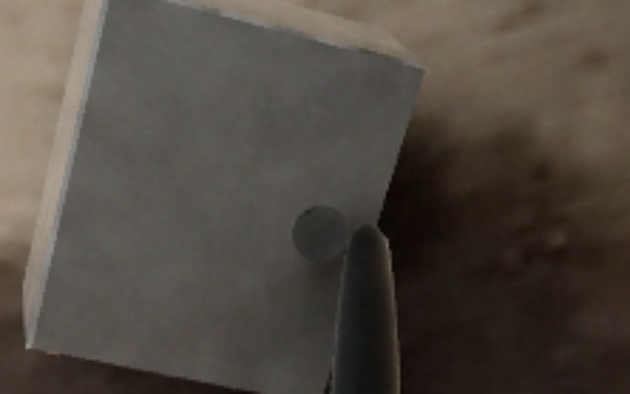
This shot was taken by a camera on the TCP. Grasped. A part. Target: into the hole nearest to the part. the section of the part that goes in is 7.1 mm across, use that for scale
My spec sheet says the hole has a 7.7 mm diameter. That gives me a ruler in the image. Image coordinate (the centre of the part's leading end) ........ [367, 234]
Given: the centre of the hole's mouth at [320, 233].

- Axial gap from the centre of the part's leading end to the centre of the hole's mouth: 1 mm
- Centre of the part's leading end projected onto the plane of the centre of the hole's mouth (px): [366, 232]
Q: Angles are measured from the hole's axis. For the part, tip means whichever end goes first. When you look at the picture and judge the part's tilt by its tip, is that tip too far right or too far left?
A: The tip is too far right.
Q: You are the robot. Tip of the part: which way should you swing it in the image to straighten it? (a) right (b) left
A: b
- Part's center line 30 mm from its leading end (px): [365, 362]
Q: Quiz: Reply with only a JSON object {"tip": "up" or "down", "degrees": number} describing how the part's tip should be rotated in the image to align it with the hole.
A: {"tip": "down", "degrees": 11.2}
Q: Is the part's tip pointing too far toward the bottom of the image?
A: No
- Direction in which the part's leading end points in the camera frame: [0.05, -0.63, 0.78]
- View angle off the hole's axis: 21.1°
